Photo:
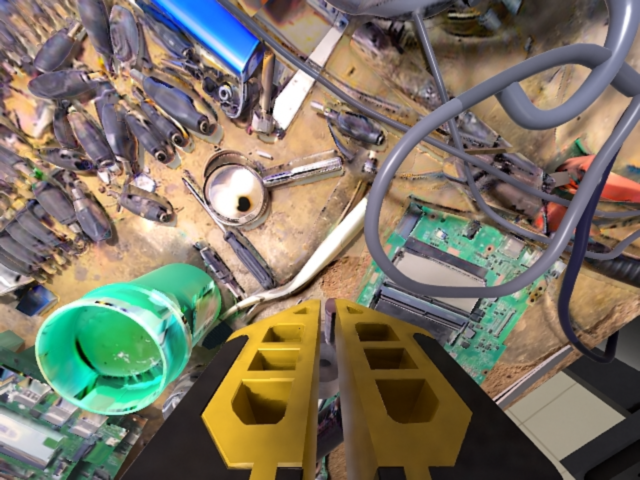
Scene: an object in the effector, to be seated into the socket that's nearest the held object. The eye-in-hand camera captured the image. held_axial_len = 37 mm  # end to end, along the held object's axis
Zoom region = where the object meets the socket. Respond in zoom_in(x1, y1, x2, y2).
zoom_in(270, 290, 370, 390)
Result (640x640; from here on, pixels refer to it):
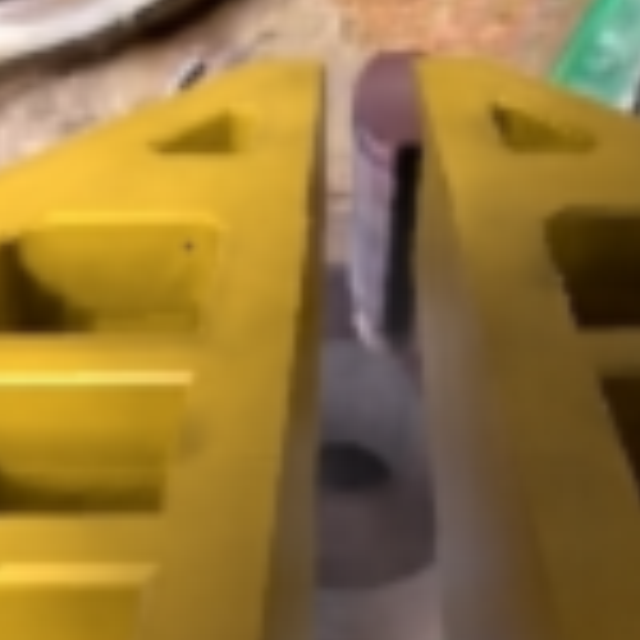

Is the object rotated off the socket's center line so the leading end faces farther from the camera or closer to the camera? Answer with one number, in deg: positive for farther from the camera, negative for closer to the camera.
0

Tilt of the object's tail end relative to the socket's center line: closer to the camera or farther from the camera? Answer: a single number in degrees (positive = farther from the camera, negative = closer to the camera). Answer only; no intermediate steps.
0

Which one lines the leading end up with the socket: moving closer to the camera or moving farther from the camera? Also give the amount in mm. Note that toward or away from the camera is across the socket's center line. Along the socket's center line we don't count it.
closer, 2.6 mm

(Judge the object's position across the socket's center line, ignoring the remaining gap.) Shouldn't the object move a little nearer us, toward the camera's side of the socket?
Yes
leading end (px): (392, 349)
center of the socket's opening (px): (345, 413)
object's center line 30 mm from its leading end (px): (403, 152)
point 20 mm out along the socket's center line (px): (351, 301)
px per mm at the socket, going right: 12.3
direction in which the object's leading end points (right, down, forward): [0.01, 0.74, 0.67]
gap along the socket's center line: 6.8 mm
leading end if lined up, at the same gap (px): (347, 378)
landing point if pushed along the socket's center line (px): (388, 385)
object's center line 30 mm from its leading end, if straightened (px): (413, 150)
